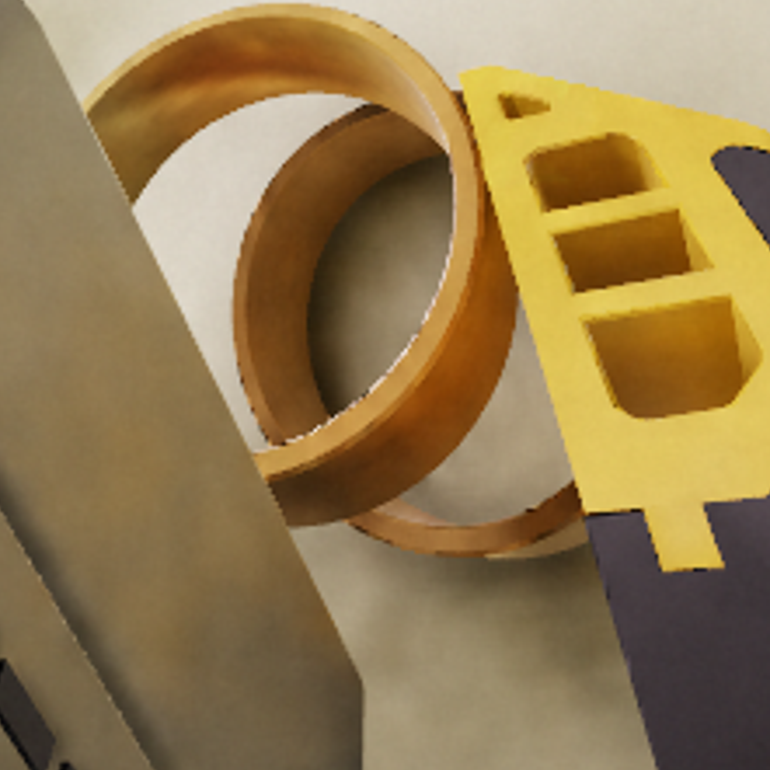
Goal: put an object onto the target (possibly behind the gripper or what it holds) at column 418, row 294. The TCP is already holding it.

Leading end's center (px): (283, 269)
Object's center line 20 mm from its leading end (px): (231, 214)
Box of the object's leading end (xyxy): [90, 78, 519, 526]
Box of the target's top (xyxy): [230, 87, 666, 557]
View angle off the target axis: 22.9°
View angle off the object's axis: 29.8°
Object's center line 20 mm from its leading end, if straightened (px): (215, 236)
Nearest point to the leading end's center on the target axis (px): (391, 279)
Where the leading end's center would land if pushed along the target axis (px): (313, 284)
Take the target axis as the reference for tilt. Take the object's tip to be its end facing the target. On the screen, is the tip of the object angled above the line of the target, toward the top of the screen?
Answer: No
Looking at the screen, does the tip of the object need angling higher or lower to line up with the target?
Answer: Higher
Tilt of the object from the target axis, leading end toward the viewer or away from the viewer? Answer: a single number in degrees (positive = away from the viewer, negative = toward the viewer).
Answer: 2.0
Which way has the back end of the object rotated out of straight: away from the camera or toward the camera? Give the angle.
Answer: Toward the camera, 2.0°
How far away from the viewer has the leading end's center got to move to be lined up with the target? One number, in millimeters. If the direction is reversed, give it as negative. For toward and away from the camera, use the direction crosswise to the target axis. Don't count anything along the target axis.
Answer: -16.4
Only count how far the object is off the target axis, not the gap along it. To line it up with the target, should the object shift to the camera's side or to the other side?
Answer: the camera's side
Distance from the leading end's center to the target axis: 17.4 mm
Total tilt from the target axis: 10.7°
